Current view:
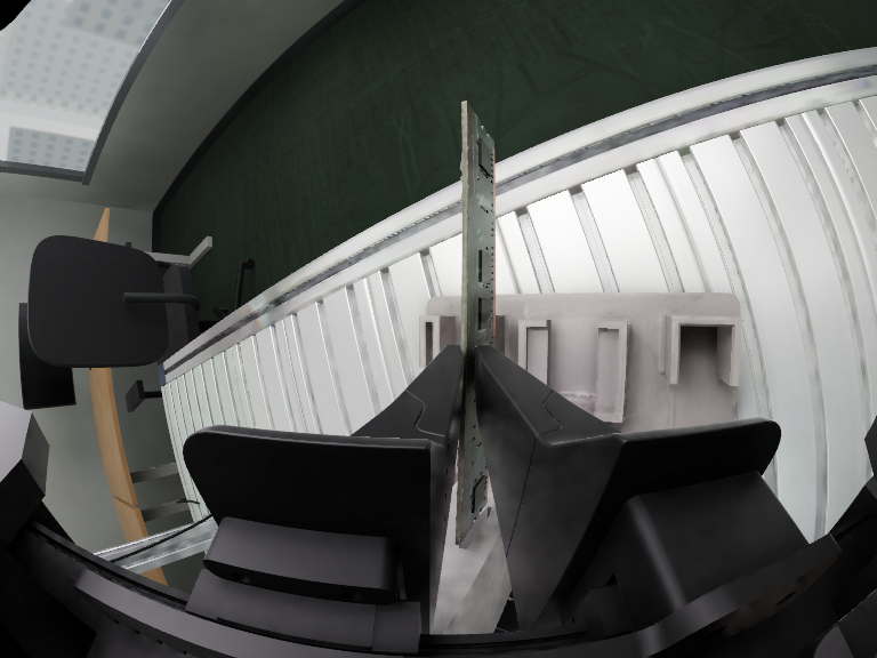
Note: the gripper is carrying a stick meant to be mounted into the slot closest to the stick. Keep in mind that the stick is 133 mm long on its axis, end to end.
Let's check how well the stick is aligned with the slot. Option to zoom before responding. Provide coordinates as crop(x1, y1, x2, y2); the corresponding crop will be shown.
crop(240, 150, 650, 560)
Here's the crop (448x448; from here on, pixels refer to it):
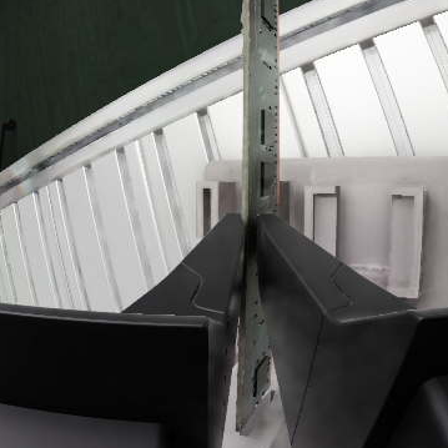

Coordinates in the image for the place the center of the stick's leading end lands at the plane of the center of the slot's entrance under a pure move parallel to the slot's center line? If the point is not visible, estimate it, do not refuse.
(254, 413)

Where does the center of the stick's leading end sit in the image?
(254, 406)

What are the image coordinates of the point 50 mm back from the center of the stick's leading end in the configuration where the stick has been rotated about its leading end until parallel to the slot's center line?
(259, 252)

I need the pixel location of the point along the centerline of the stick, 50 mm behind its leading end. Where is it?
(261, 253)

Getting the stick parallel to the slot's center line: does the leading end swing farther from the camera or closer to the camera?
closer

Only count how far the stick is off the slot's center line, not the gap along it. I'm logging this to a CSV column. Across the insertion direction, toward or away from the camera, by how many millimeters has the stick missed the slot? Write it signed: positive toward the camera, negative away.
2

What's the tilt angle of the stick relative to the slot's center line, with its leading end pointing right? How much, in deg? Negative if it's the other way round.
-1

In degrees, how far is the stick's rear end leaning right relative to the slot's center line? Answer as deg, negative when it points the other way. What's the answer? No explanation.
1

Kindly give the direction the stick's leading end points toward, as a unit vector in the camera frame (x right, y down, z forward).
[-0.01, 1.00, 0.05]

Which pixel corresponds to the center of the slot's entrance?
(259, 411)
